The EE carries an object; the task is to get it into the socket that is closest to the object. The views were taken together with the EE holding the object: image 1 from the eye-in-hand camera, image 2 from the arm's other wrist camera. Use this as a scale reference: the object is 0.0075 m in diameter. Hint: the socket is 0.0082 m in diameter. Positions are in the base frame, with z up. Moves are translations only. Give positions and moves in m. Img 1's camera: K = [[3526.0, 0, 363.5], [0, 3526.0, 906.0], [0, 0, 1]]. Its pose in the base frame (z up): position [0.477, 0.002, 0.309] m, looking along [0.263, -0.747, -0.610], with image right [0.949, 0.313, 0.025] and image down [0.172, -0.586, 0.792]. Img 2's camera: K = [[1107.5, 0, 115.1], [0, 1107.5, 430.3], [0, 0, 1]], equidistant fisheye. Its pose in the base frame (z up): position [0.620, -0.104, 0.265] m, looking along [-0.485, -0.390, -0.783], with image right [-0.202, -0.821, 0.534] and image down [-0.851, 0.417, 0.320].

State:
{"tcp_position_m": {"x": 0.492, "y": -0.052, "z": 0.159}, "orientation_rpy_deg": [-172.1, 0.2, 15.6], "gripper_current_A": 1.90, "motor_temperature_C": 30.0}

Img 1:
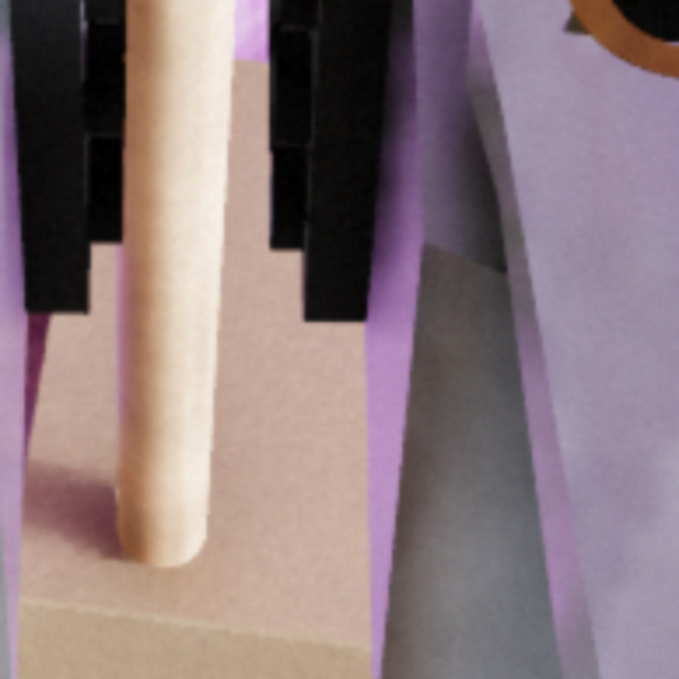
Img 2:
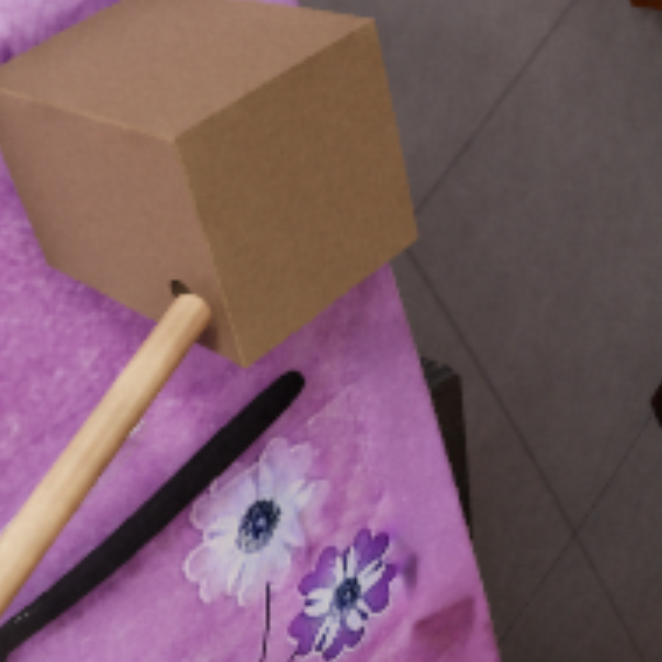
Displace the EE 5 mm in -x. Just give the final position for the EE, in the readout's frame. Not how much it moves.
{"x": 0.487, "y": -0.052, "z": 0.159}
